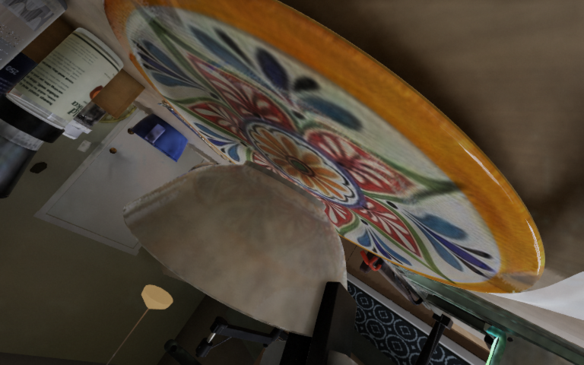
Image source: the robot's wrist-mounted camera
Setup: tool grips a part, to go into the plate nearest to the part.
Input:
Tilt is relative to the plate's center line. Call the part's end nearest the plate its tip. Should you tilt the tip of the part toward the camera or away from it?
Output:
away
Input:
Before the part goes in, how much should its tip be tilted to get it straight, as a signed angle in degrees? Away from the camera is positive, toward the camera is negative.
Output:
+4°
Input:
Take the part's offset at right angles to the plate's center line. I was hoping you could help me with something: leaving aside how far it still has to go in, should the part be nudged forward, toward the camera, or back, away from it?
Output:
back
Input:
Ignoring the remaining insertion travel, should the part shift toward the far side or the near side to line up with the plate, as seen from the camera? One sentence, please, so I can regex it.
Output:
It should shift toward the far side.
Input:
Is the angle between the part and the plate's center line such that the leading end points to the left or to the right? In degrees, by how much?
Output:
5° left
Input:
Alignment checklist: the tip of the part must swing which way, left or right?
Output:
right
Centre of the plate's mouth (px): x=291, y=178
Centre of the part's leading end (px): x=285, y=184
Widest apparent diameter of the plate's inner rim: 392 px
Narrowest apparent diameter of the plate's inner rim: 102 px
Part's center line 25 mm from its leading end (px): x=266, y=218
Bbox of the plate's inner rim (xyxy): [144, 30, 468, 270]
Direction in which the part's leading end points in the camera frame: [0.50, -0.86, 0.12]
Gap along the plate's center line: 9 mm
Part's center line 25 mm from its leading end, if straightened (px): x=263, y=216
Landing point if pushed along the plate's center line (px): x=293, y=173
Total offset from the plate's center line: 16 mm
